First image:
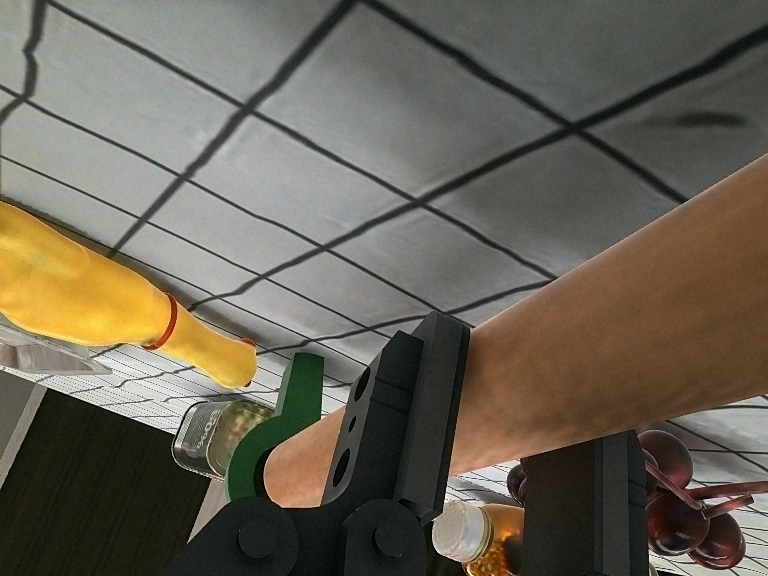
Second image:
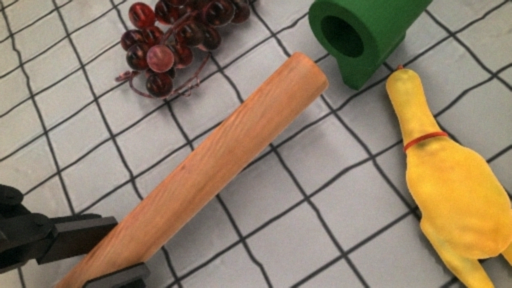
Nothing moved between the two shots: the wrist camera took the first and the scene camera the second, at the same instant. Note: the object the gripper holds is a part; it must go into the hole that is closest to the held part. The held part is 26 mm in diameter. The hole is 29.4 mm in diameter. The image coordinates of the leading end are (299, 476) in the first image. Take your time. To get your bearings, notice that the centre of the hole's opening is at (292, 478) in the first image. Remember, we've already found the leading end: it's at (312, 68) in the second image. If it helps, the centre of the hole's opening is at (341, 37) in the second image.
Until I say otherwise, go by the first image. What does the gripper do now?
Tilt the part's back end 8.3° to the left and 4.2° toward the bottom of the picture, pivoting on its leading end. Then guide it straight in.

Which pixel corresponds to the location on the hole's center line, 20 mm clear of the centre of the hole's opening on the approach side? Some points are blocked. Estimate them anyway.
(298, 476)

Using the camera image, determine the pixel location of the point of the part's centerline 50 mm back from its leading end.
(343, 457)

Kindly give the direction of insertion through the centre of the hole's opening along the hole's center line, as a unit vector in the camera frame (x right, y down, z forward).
[-0.21, 0.25, 0.94]

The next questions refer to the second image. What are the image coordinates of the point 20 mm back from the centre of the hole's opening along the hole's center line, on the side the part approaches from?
(317, 62)

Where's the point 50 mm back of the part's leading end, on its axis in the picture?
(245, 133)

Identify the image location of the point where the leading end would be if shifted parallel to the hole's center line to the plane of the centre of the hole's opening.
(341, 37)

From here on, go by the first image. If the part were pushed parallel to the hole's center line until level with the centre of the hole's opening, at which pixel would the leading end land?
(292, 478)
